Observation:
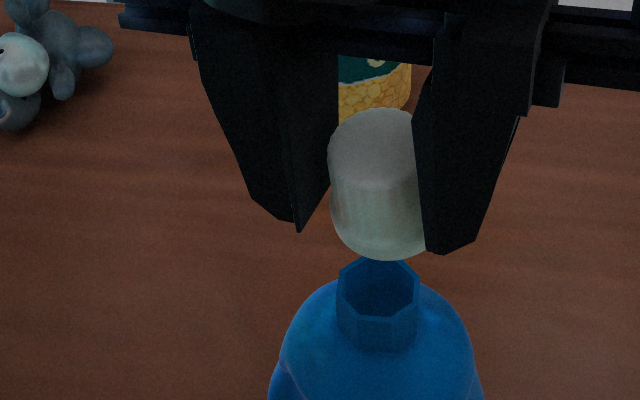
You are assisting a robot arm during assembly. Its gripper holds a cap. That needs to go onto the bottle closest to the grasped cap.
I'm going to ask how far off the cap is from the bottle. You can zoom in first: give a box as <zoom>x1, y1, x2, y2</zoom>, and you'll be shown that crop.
<zoom>220, 40, 530, 350</zoom>
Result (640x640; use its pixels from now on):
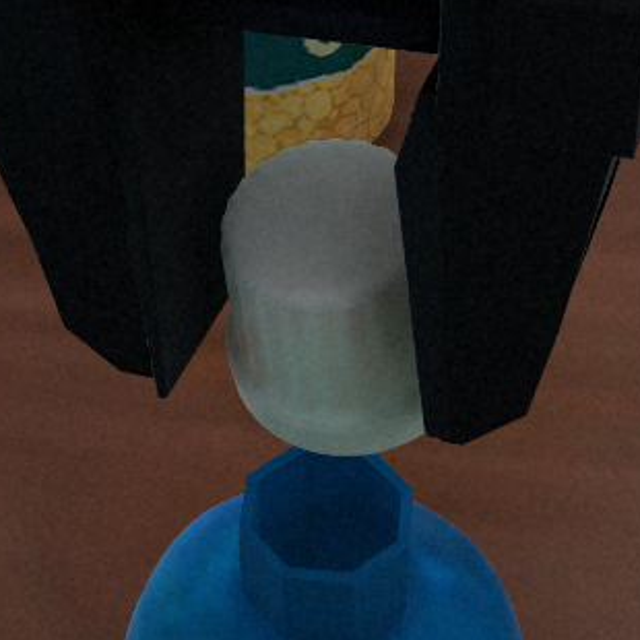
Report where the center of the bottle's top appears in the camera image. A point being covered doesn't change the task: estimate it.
[326, 509]
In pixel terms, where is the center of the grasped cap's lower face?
[353, 353]
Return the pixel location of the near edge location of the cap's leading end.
[355, 460]
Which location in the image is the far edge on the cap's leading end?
[351, 256]
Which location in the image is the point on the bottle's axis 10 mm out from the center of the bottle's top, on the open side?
[326, 454]
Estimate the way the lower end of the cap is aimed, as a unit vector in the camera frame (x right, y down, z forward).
[0.19, 0.56, 0.81]
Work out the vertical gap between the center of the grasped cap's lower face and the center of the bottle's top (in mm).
20.1 mm
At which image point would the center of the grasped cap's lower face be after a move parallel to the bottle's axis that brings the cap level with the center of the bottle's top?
[351, 471]
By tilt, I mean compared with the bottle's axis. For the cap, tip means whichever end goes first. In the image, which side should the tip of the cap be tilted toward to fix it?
Left
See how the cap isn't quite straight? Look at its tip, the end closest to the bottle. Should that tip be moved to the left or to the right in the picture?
Left
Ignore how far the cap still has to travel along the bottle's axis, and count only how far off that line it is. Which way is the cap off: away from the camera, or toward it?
away
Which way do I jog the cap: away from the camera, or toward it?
toward
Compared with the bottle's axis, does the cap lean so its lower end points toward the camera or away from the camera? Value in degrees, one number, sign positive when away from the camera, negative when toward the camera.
9.2
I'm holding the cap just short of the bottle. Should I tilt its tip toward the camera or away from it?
Toward the camera.
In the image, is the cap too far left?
No
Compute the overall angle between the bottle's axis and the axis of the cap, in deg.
11.6°
